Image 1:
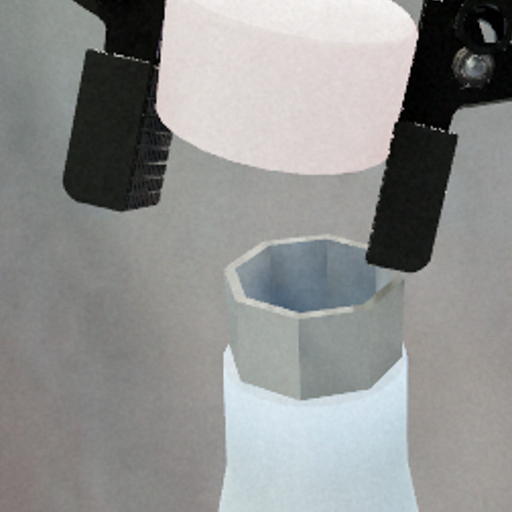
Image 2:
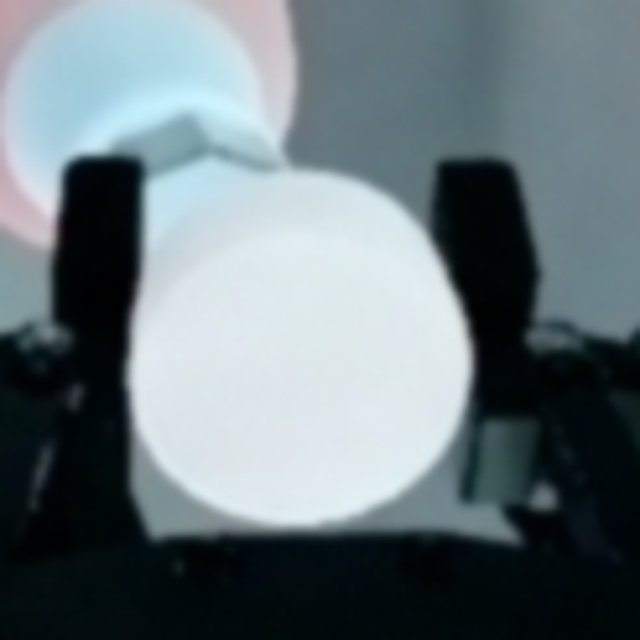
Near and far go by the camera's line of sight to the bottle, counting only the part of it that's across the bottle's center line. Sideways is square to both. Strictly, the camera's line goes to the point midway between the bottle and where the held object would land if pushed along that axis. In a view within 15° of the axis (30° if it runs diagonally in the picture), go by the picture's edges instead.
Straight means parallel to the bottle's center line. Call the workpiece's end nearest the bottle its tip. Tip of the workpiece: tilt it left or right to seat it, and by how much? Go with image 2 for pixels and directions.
Left by 9°
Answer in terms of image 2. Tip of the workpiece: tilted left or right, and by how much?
Right by 9°
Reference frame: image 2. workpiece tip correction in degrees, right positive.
-9
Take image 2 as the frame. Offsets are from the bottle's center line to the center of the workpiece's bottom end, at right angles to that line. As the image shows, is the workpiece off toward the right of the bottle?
Yes
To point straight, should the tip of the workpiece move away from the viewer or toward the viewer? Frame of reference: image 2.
toward
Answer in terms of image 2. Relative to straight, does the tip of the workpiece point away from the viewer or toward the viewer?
away
